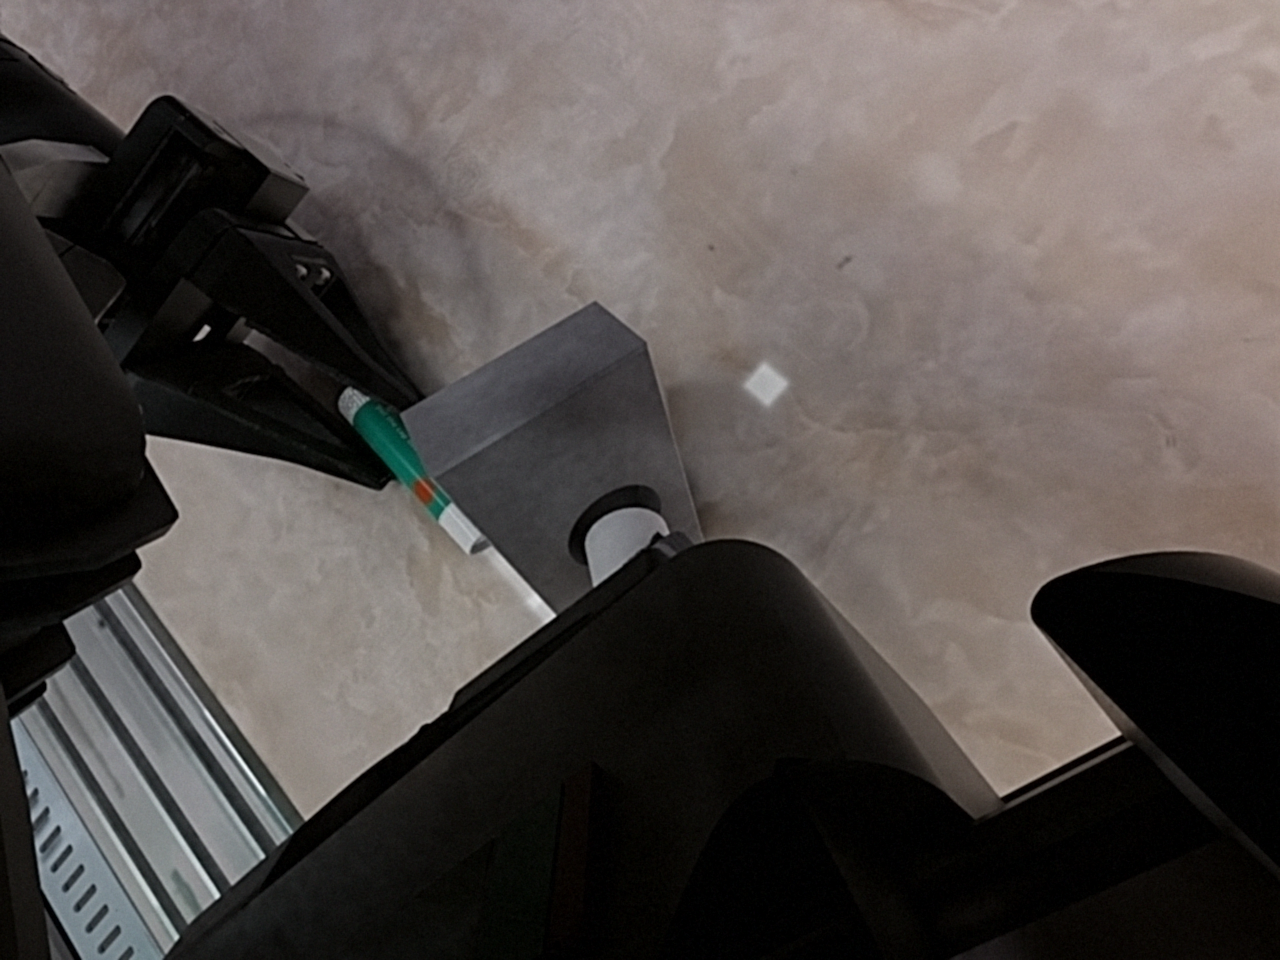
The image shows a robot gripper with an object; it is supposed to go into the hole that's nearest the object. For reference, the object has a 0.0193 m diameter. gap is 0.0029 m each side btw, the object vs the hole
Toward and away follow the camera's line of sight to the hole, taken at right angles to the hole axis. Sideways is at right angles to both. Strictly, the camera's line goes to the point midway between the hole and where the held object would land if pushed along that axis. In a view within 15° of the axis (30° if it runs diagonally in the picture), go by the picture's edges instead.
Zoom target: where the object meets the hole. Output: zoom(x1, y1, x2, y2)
zoom(500, 450, 700, 650)
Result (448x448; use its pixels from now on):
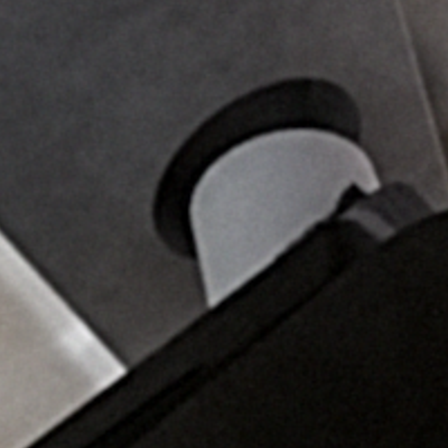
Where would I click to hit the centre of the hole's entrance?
(261, 172)
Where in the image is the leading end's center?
(284, 200)
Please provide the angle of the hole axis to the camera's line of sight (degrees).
54
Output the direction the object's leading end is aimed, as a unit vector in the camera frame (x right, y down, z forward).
[-0.22, -0.62, 0.75]
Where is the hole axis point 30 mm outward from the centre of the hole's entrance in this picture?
(424, 389)
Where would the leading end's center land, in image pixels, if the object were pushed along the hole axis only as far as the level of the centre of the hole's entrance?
(262, 171)
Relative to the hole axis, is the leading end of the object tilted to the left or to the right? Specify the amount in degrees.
15 degrees right
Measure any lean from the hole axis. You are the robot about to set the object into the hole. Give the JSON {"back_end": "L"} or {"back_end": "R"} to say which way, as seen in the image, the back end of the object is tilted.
{"back_end": "L"}
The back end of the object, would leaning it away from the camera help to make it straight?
Yes
